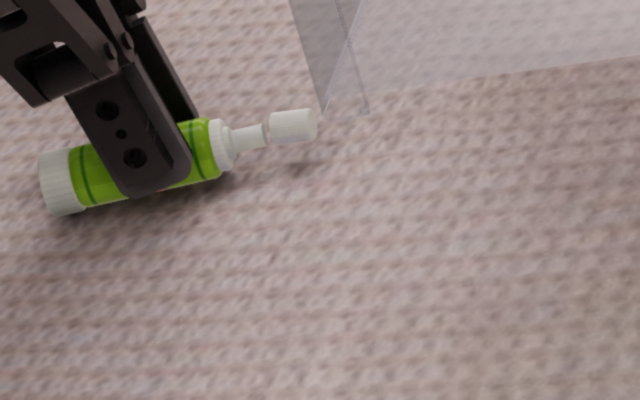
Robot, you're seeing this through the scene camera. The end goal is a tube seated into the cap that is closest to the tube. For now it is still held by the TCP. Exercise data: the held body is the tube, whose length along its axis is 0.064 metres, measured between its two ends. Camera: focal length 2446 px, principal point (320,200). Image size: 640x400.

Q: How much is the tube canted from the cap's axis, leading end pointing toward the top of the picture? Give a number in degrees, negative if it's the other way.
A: 6

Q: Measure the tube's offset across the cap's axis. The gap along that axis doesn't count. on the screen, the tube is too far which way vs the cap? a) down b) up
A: a

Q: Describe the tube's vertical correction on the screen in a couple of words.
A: Move it up

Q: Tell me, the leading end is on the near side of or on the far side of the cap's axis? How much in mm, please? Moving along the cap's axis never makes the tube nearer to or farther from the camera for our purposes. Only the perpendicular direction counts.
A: 2 mm to the near side

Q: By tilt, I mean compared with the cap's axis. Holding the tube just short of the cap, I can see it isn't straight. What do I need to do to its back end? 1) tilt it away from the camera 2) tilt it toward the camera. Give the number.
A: 1

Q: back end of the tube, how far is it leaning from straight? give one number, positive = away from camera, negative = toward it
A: -9°

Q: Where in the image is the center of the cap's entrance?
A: (274,128)

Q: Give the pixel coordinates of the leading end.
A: (264,134)

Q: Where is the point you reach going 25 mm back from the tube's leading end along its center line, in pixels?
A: (179,154)

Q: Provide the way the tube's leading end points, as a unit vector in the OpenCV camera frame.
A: [0.96, -0.22, -0.15]

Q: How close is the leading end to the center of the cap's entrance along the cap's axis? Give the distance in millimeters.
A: 2 mm

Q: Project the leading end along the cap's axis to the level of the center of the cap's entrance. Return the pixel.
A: (272,133)

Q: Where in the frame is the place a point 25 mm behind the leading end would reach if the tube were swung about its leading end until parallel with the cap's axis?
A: (181,145)
